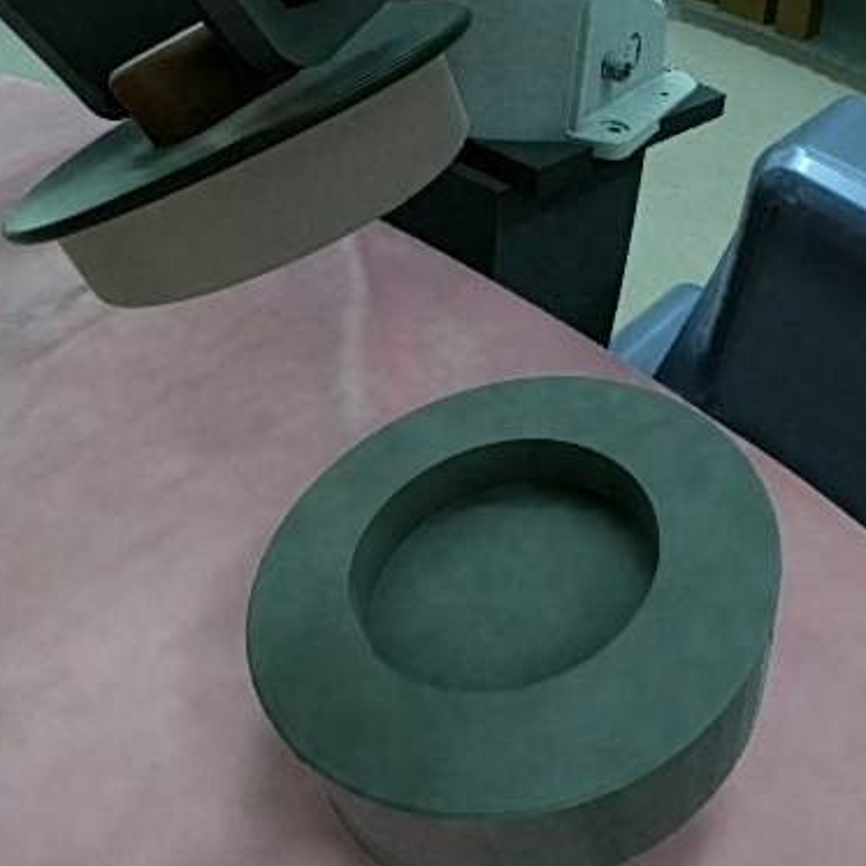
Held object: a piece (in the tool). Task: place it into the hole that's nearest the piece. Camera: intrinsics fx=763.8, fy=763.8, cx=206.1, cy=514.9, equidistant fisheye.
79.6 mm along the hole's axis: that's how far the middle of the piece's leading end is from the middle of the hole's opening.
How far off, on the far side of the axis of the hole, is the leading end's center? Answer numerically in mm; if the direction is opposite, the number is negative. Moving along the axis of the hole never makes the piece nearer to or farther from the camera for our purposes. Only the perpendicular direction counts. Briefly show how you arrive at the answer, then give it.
Leading end at [274, 193], hole at [498, 549]
Gap along the axis ≈ 79.6 mm
Pushed straight in, it lands at [456, 596]
Its miss has a component of 28.8 px towards the camera
Scale that way ≈ 4.06 px/mm
Offset = 28.8 / 4.06 = 7.1 mm
So: -7.1
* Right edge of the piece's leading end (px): [460, 114]
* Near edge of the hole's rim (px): [547, 679]
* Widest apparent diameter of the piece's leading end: 408 px
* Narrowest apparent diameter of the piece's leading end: 118 px
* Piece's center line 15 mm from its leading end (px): [217, 86]
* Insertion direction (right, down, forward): [0.46, 0.67, 0.57]
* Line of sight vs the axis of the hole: 43°
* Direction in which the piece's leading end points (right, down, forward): [0.46, 0.68, 0.57]
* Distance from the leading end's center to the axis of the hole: 12.5 mm
